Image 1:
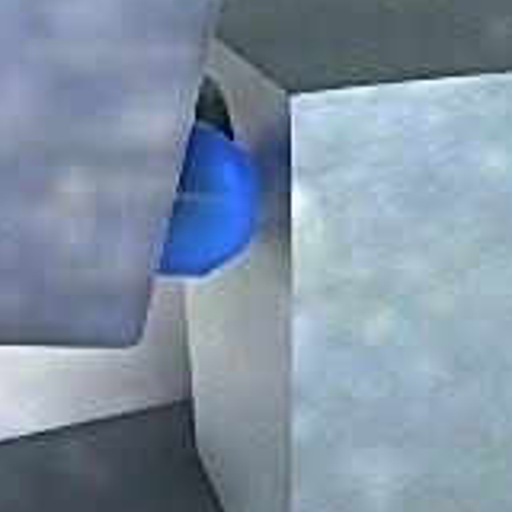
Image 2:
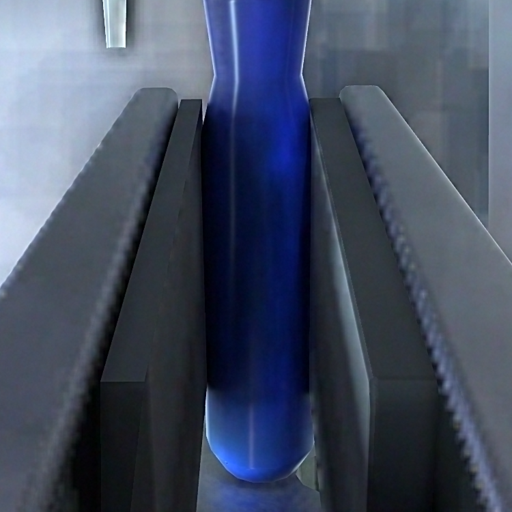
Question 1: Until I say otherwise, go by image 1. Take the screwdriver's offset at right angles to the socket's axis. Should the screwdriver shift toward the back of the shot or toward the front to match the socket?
Toward the back

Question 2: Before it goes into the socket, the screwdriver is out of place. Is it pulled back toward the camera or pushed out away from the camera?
Pulled back

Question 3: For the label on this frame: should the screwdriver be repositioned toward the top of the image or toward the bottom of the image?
Top

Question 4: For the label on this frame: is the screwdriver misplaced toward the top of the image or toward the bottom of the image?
Bottom

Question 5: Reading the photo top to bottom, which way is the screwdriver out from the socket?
Toward the bottom

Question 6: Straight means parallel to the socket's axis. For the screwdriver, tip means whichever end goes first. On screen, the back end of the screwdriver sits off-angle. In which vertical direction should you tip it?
Down

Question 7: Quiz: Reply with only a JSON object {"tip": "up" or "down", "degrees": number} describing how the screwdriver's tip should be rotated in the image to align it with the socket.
{"tip": "up", "degrees": 12}

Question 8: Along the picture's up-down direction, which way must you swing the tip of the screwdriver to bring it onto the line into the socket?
Upward

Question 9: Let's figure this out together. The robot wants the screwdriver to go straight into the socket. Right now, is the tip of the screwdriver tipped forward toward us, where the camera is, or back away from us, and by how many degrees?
Back away from us, 5 degrees.

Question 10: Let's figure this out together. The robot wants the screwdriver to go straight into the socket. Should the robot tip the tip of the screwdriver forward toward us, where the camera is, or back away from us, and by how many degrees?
Forward toward us, 5 degrees.

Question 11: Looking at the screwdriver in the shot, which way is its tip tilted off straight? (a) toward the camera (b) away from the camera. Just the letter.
b
